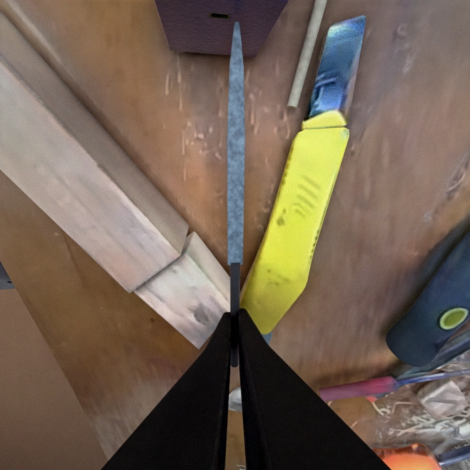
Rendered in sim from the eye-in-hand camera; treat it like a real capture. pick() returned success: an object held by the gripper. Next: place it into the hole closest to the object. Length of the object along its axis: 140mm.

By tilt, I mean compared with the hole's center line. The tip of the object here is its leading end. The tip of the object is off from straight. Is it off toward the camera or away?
away
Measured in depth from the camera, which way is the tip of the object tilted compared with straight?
Away from the camera
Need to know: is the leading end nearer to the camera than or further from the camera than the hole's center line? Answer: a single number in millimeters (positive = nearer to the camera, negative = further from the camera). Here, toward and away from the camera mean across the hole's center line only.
+0.5
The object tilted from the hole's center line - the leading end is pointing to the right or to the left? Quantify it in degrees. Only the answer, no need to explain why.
1° left
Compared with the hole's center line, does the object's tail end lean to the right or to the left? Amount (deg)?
1° right
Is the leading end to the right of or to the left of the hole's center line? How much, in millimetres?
5.6 mm right
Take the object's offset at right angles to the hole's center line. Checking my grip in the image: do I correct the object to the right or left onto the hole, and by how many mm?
Left, 5.6 mm
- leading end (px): (236, 23)
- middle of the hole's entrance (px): (219, 16)
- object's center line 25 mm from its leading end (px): (236, 109)
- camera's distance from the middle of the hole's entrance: 10.1 cm
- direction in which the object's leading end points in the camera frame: [0.00, -0.96, -0.29]
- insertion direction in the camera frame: [0.02, -0.94, -0.35]
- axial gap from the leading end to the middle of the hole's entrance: 1.9 mm
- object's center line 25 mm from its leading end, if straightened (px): (235, 110)
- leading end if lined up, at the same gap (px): (219, 23)
